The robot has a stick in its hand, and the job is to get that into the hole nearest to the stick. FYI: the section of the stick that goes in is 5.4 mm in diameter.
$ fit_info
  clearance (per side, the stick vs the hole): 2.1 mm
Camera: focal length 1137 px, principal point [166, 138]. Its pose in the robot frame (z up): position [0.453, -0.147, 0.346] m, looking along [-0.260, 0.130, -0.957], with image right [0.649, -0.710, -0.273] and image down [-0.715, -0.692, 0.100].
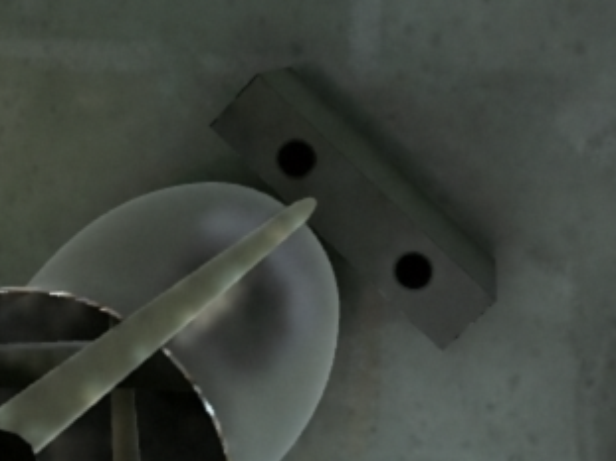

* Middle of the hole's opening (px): [295, 159]
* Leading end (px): [312, 202]
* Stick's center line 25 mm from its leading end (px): [293, 216]
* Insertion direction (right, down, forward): [0.27, -0.10, 0.96]
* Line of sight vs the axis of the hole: 12 degrees
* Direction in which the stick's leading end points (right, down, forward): [0.30, -0.09, 0.95]

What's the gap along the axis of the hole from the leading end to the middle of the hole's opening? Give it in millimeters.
Can't tell exactly when looking along the axis: roughly 0 to 13 mm. A side view would help.
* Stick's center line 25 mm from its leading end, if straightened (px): [296, 217]
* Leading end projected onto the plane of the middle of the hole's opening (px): [317, 196]

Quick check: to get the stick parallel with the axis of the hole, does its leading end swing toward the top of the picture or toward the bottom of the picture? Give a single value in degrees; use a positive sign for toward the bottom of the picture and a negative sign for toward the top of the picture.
-1

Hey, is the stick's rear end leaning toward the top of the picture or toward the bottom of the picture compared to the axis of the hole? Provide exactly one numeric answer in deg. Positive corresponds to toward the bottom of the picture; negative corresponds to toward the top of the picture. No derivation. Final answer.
-1

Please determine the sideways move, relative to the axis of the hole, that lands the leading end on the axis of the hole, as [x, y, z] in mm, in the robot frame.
[3.4, 11.3, 0.0]

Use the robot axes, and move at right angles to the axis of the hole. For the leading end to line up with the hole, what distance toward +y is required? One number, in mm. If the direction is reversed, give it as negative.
11

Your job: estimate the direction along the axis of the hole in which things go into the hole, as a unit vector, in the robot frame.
[0.00, 0.00, -1.00]

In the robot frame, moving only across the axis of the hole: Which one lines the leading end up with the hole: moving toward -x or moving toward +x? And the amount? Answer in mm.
3 mm +x

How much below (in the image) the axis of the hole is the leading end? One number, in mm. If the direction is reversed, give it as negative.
10

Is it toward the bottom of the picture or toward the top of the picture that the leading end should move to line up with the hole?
Up

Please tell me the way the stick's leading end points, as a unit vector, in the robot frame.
[0.01, -0.03, -1.00]

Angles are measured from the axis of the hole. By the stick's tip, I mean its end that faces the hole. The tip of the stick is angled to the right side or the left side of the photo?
It is angled to the right side.

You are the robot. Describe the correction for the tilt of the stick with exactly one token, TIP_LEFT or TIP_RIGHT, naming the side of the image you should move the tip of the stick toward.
TIP_LEFT
